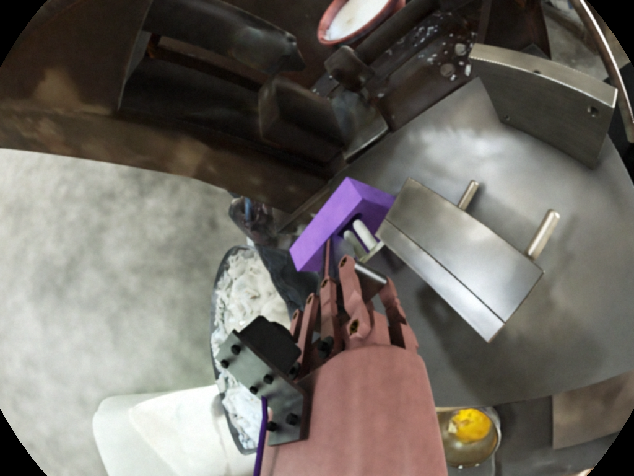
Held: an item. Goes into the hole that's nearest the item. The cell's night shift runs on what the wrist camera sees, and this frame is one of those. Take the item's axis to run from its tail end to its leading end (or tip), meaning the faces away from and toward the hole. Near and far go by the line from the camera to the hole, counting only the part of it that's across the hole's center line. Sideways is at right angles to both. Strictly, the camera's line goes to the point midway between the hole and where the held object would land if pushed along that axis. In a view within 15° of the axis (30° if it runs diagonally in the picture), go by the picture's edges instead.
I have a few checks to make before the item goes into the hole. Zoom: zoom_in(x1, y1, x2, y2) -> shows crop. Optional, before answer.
zoom_in(310, 190, 410, 290)
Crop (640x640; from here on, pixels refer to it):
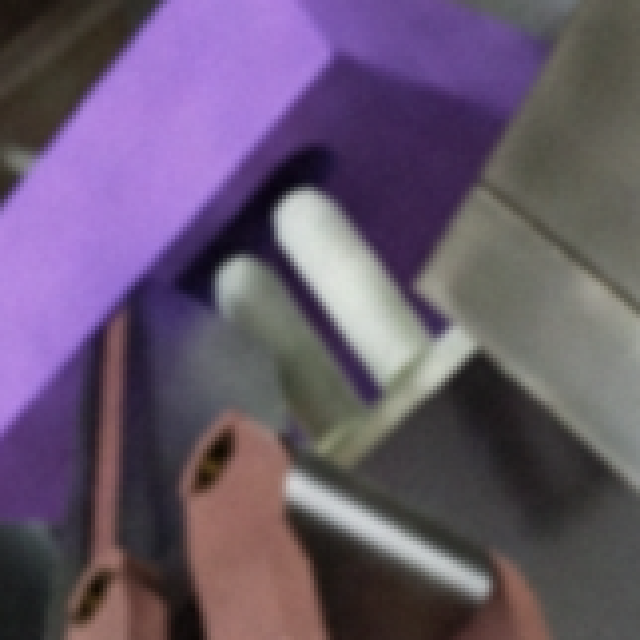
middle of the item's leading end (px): x=204, y=302
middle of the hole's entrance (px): x=214, y=270
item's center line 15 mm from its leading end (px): x=260, y=389
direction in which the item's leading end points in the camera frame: [-0.45, -0.76, 0.48]
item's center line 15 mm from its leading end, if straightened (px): x=251, y=389
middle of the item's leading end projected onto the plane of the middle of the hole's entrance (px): x=194, y=283
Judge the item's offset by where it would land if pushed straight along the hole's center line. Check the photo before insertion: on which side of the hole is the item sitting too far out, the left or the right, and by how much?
The left, 3 mm
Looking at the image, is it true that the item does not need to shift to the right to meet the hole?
No
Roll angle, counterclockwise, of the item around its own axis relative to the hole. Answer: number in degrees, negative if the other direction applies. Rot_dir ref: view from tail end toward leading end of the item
-2
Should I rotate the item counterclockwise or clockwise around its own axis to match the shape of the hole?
counterclockwise
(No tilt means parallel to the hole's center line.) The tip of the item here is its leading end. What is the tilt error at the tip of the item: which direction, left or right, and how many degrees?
Left, 4°
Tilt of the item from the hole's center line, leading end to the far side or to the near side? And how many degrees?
5 degrees to the near side
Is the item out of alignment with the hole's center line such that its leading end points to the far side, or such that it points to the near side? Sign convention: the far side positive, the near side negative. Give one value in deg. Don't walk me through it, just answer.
-5
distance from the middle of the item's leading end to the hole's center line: 3 mm
